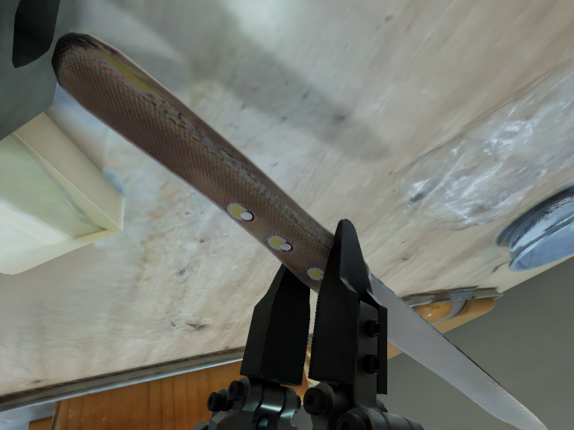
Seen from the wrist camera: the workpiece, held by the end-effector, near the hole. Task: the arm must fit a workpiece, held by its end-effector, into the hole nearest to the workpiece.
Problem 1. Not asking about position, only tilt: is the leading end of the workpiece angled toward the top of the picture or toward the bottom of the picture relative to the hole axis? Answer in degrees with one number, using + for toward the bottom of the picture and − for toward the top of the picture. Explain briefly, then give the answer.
Leading end at x=61, y=48
50 mm back along its center line: x=206, y=165
If it were straight, that would be at x=204, y=166
The difference has a component of 2.1 px toward the top of the picture
At about 2.97 px/mm, that's 2.1 / 2.97 = 0.7 mm
Its tail end leans asin(0.7 / 50) = 1° that way, so its leading end points toward the bottom of the picture
Answer: 1
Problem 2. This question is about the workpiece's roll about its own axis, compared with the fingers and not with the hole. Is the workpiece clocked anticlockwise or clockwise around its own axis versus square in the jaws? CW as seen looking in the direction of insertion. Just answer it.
Clockwise
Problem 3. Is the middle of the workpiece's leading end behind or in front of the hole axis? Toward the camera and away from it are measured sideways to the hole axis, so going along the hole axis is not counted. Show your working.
Leading end at x=61, y=48, hole at x=36, y=29
Gap along the axis ≈ 5.4 mm
Pushed straight in, it lands at x=42, y=33
Its miss has a component of 7.5 px away from the viewer
Scale that way ≈ 1.98 px/mm
Offset = 7.5 / 1.98 = 3.8 mm
Answer: Behind
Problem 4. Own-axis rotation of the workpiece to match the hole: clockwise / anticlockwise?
Anticlockwise
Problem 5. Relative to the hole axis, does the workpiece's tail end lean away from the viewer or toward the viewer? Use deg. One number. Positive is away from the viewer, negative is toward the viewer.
0
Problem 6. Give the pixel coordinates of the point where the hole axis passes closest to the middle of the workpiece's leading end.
x=55, y=45
